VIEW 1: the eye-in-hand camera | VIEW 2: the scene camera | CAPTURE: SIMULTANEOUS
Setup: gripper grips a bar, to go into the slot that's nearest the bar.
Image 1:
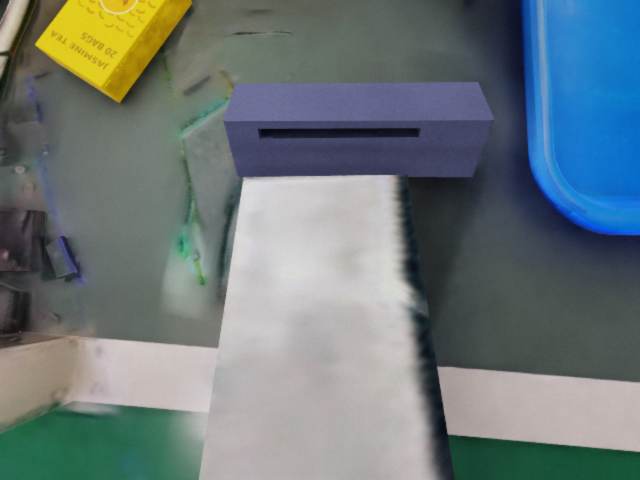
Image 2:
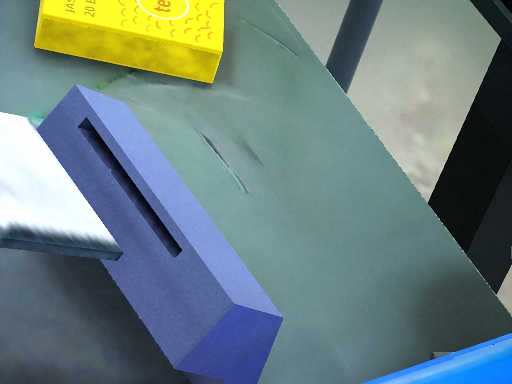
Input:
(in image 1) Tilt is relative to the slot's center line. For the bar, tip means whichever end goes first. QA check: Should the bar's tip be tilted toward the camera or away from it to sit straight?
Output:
The tip should be tilted 7° away from the camera.
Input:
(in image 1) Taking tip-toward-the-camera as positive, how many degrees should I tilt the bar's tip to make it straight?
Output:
-7 degrees
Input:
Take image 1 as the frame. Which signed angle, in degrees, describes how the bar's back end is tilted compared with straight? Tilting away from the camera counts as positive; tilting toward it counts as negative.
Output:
+7°
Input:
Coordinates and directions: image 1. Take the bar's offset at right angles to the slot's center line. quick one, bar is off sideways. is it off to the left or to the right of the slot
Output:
to the left
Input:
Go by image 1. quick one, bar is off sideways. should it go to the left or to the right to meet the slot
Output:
to the right
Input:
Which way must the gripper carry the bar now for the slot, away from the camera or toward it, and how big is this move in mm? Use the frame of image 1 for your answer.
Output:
Toward the camera, 12.4 mm.
